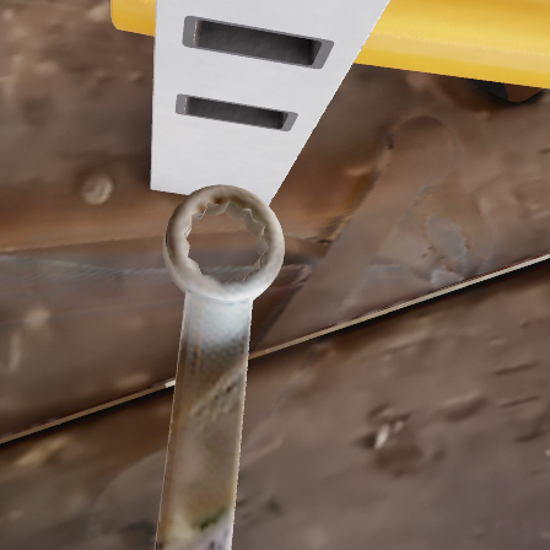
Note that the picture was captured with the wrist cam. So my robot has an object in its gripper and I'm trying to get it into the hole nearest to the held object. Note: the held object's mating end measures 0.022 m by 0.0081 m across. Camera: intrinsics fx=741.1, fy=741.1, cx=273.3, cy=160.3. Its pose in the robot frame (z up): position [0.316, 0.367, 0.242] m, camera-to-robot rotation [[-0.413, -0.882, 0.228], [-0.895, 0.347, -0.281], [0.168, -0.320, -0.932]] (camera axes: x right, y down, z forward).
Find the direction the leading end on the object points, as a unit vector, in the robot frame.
[0.86, -0.51, -0.04]
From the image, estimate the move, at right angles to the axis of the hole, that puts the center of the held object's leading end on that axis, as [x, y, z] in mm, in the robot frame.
[-0.7, -1.1, 5.8]
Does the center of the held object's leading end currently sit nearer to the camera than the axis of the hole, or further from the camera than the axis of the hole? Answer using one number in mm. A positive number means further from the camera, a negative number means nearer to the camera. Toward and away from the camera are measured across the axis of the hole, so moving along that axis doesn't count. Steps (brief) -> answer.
Leading end at [228, 190], hole at [256, 43]
Gap along the axis ≈ 29.2 mm
Pushed straight in, it lands at [246, 55]
Its miss has a component of 13.5 px further from the camera
Scale that way ≈ 2.36 px/mm
Offset = 13.5 / 2.36 = 5.7 mm
Final answer: 5.7
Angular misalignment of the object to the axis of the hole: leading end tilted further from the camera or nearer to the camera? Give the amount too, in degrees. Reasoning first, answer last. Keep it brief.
If it were straight, the object would be seen about 73° from end-on
It's seen about 70° from end-on
Its back end leans 73 - 70 = 3° nearer to the camera, so its leading end points further from the camera
Final answer: 3° further
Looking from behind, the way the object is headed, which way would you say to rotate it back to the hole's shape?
Counterclockwise.
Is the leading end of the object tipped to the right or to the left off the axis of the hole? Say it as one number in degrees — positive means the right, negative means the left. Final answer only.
0
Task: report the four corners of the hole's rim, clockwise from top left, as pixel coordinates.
[196, 19], [323, 41], [311, 66], [193, 45]
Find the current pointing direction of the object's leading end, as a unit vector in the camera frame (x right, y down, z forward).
[0.10, -0.92, 0.38]
